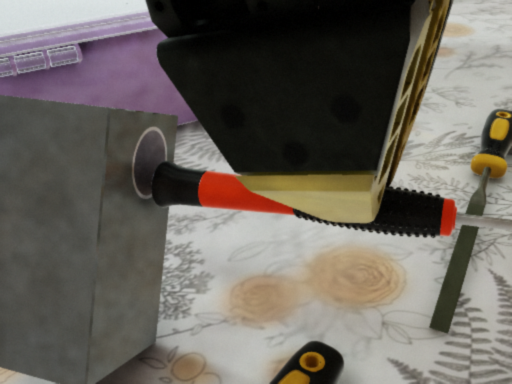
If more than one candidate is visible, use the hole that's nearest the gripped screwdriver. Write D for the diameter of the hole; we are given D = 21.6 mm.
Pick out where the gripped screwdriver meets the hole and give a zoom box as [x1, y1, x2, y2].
[110, 110, 280, 280]
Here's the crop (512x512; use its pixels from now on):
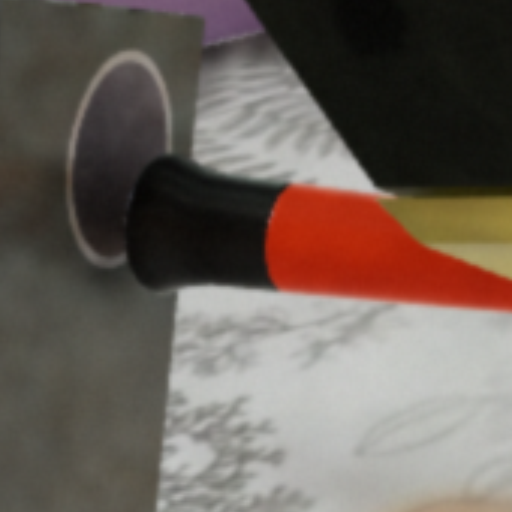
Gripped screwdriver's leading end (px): [153, 221]
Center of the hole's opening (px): [122, 159]
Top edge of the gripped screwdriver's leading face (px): [162, 151]
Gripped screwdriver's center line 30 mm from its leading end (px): [401, 250]
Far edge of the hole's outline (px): [165, 167]
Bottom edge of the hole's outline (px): [107, 257]
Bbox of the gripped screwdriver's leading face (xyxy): [116, 151, 188, 291]
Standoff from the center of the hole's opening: 2.1 mm
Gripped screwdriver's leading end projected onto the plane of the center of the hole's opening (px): [137, 219]
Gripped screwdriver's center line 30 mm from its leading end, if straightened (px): [406, 260]
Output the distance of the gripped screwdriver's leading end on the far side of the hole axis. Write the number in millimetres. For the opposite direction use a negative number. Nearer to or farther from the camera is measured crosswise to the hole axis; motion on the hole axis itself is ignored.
5.7
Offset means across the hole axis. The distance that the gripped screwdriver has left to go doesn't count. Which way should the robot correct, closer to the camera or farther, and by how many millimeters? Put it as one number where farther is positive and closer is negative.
-5.7 mm
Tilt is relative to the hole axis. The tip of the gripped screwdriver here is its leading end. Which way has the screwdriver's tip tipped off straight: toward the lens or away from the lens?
Away from the lens, by 4°.
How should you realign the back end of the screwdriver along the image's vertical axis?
Tilt it down
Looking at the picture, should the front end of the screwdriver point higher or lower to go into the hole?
higher
